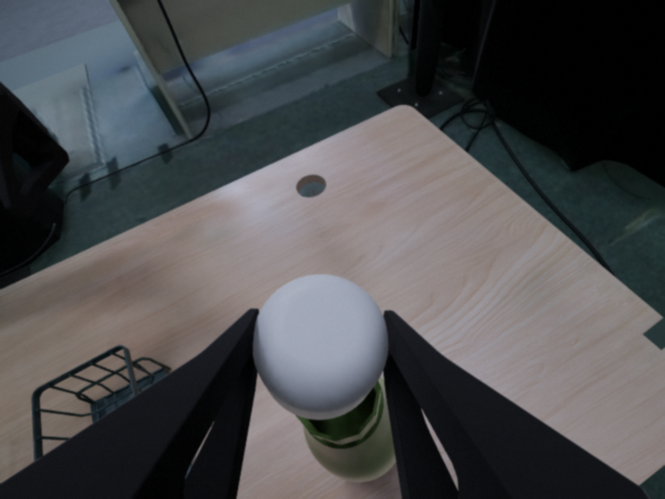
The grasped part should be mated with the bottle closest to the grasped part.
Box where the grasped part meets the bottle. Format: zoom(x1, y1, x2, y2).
zoom(210, 289, 420, 499)
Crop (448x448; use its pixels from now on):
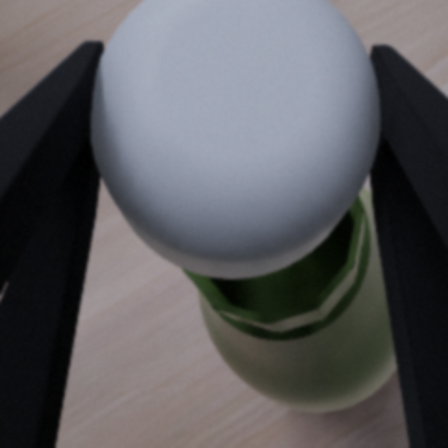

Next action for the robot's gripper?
Tilt the grasped part's tail end 10° left, pivoting on its bottom. Move the grasped part 0.26 cm right and 0.74 cm down in the image. Then guide it straight on.

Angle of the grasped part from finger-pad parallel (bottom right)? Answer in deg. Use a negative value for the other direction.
-1

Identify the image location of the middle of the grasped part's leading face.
(234, 138)

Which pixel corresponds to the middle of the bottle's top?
(266, 214)

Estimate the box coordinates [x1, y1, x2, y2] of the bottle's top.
[171, 119, 361, 323]

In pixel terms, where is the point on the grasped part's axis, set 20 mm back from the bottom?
(237, 102)

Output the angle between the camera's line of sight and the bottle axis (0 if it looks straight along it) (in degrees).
12

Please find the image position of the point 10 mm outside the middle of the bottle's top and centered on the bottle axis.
(260, 204)

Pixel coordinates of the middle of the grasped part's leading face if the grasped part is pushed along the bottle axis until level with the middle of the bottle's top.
(253, 175)

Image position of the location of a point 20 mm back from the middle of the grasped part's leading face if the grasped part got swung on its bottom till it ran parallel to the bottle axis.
(214, 101)
